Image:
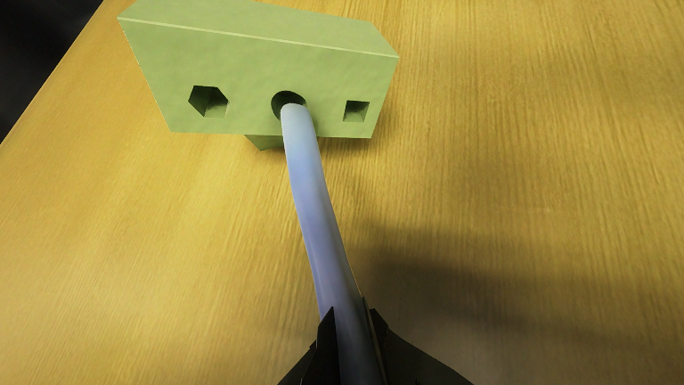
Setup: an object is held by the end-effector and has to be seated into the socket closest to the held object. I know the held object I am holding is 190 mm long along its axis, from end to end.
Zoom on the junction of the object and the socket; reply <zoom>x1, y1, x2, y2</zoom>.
<zoom>200, 70, 340, 210</zoom>
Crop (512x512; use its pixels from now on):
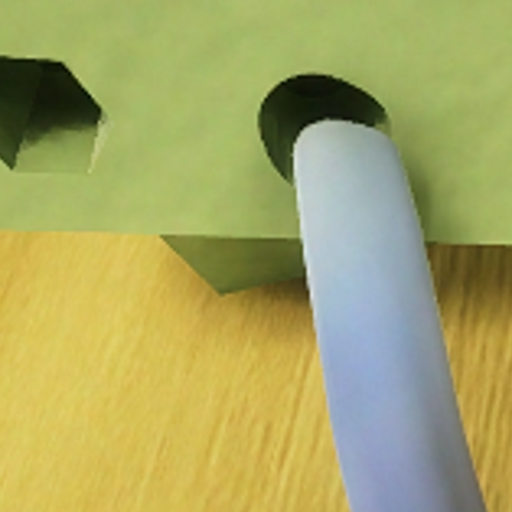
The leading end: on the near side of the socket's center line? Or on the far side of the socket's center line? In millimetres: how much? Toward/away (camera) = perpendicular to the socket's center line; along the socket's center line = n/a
Far side, 1.6 mm
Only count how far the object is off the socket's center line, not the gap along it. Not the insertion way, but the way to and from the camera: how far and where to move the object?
1.6 mm closer to the camera
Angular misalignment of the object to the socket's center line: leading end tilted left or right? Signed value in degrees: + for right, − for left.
-4.4
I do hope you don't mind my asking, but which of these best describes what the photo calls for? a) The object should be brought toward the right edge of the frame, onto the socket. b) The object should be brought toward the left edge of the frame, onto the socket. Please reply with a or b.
b
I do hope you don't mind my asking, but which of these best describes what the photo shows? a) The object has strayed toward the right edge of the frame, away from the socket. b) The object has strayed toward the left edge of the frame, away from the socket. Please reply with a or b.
a
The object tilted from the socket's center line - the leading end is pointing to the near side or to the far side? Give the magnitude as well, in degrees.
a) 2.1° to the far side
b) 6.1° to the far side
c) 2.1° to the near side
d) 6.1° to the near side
d
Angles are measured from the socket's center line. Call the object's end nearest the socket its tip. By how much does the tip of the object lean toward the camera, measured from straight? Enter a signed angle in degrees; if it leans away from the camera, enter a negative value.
6.1°
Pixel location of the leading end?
(340, 153)
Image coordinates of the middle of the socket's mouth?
(324, 136)
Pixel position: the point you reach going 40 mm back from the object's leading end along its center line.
(397, 392)
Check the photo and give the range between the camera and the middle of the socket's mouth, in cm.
12.0 cm
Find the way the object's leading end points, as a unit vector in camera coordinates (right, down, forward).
[-0.26, -0.83, 0.50]
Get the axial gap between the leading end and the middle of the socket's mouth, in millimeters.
1.5 mm
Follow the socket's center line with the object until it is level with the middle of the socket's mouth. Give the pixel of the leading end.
(340, 147)
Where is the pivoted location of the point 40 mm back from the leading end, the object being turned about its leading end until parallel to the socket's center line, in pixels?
(366, 370)
